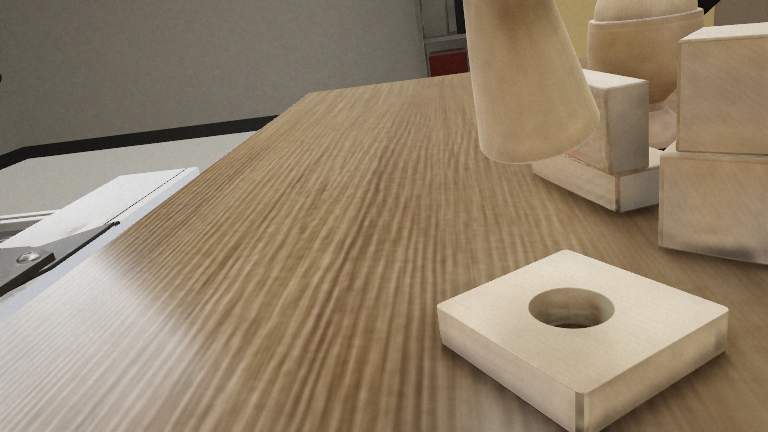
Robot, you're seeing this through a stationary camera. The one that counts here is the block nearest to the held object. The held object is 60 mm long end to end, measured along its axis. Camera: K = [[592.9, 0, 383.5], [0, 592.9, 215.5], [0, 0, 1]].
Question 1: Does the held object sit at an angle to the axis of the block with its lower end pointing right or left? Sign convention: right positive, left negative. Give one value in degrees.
+9

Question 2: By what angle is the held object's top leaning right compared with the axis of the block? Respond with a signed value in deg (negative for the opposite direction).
-9

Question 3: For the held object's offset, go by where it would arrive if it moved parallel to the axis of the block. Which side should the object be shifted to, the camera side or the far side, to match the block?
The camera side, 2.9 mm.

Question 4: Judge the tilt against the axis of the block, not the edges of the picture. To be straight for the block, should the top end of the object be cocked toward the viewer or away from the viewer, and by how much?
Away from the viewer, 17°

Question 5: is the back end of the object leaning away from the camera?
no

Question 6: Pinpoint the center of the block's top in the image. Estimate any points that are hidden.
[572, 306]

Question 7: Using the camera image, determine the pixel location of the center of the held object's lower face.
[538, 130]

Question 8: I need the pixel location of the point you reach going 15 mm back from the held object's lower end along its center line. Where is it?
[521, 64]

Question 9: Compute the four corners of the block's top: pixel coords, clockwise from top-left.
[433, 305], [565, 248], [732, 308], [583, 397]

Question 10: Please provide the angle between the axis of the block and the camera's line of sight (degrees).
60

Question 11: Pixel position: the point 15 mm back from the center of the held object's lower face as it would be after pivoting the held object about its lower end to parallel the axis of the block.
[534, 55]

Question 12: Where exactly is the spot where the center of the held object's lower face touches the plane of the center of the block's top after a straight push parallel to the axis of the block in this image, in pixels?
[546, 300]
